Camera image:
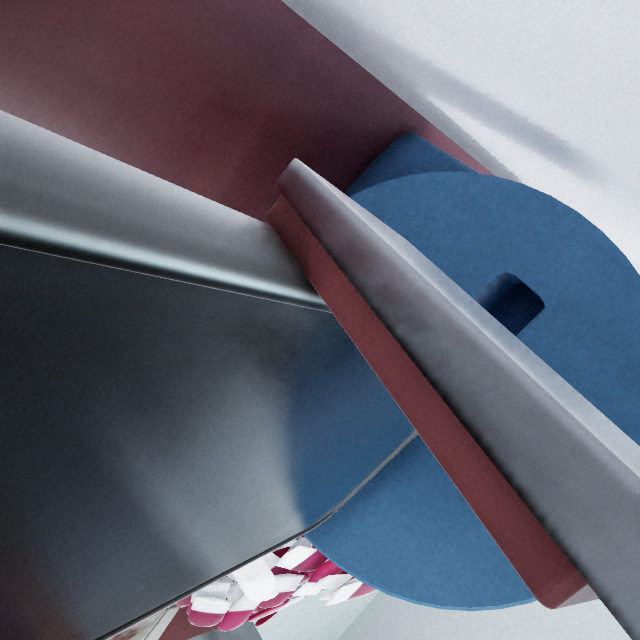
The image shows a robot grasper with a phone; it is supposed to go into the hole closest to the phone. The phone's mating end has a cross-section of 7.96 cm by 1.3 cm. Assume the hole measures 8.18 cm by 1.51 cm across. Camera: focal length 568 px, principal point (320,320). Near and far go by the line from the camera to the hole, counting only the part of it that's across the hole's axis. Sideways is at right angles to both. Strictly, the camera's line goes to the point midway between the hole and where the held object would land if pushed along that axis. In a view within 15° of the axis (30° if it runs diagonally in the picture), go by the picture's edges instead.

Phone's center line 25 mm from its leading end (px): (365,432)
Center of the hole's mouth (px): (424,388)
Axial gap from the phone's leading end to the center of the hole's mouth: 3.0 mm
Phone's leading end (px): (397,424)
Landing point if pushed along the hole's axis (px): (400,422)
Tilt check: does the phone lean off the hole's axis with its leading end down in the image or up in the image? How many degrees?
4 deg down
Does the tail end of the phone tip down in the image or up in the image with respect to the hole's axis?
Up
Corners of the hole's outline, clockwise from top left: (505,266), (548,304), (351,497), (319,459)
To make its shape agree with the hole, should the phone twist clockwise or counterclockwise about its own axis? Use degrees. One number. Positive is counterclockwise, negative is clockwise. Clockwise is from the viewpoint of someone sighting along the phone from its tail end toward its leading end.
0
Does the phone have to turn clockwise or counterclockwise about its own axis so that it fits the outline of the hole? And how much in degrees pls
0 deg
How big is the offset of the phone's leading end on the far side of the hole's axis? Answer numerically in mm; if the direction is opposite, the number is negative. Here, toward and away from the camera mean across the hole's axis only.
+10.9
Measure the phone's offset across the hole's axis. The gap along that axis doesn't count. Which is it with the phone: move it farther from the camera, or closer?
Move it closer to the camera, 10.9 mm.
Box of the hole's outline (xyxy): [319, 266, 548, 497]
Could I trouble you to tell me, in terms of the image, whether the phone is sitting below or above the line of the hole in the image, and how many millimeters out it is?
Below, 6.4 mm
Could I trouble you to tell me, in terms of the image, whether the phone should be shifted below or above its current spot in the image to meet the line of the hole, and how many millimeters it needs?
Above, 6.4 mm
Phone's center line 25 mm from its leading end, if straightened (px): (367,439)
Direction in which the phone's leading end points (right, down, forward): [0.45, 0.08, 0.89]
